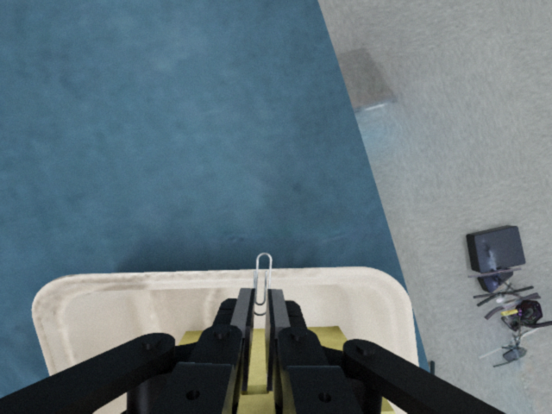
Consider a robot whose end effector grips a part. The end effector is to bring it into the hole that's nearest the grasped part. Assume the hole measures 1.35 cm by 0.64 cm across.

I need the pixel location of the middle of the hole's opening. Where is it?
(254,389)

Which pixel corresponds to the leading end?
(260,315)

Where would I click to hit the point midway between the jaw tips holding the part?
(260,316)

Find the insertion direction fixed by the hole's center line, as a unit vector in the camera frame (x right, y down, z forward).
[0.01, 1.00, 0.01]

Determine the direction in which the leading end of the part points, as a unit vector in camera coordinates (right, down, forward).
[-0.06, 0.99, 0.13]

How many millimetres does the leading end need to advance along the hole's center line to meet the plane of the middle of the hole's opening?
34 mm

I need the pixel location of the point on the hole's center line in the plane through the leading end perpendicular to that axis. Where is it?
(254,315)

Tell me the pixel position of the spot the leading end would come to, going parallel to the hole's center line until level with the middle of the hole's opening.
(260,390)

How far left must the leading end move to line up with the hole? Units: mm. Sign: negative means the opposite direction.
3

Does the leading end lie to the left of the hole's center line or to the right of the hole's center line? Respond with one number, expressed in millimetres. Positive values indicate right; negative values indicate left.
3

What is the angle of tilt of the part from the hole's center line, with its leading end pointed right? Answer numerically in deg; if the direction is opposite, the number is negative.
-4

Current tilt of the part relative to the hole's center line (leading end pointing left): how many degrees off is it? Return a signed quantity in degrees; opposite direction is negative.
4

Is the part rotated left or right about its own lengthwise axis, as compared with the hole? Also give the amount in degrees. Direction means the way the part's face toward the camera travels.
right, 5°

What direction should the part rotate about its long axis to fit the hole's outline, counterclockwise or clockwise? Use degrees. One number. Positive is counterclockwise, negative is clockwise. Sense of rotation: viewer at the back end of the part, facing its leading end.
-5

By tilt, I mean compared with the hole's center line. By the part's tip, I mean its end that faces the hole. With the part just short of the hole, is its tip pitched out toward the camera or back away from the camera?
Back away from the camera

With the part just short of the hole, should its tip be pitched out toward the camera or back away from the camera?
Out toward the camera

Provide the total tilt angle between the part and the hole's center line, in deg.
8°
